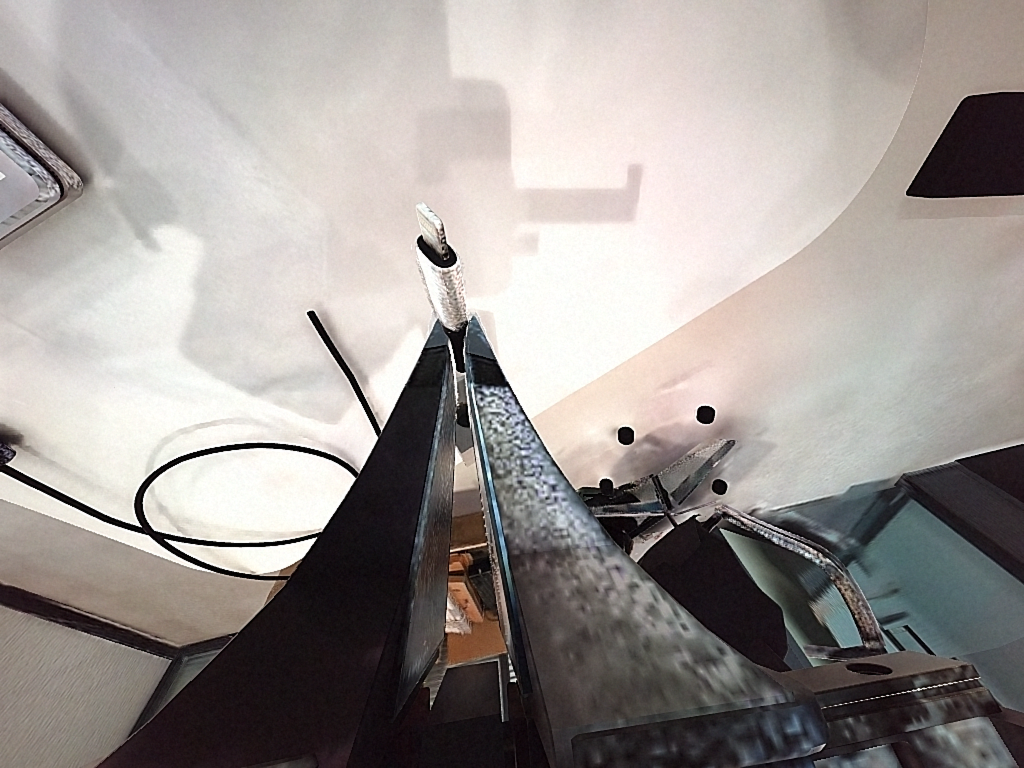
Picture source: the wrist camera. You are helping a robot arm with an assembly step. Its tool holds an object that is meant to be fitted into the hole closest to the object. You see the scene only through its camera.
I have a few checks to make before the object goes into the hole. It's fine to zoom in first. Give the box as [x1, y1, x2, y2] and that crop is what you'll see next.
[380, 250, 580, 450]
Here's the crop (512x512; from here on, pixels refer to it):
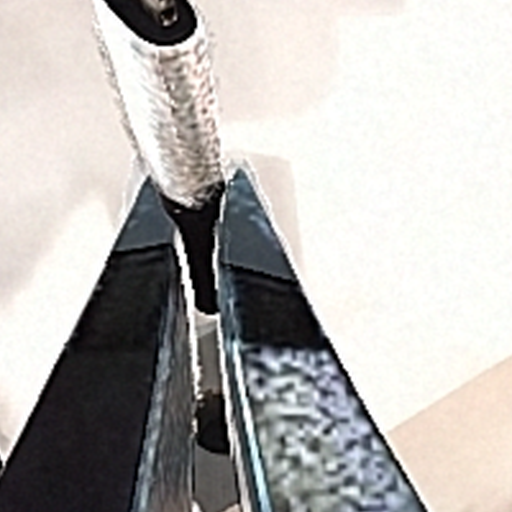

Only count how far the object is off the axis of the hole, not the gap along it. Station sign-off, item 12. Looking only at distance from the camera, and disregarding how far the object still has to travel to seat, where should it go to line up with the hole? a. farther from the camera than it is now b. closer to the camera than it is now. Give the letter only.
b

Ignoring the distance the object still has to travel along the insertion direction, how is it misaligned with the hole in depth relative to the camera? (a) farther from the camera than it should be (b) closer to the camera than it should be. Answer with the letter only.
a

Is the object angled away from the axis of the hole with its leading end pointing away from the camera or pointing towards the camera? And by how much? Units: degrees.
towards, 1°

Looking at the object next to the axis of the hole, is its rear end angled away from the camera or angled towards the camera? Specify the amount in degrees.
away, 1°

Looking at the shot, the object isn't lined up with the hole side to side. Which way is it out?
Right

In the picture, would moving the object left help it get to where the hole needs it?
Yes
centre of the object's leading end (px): (211, 299)
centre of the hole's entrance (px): (223, 419)
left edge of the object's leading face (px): (192, 303)
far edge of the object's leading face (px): (208, 283)
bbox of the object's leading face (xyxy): [192, 282, 231, 316]
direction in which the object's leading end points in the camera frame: [-0.03, 0.43, 0.90]
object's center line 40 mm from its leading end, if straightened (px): (157, 43)
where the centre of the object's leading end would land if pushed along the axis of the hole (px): (230, 388)
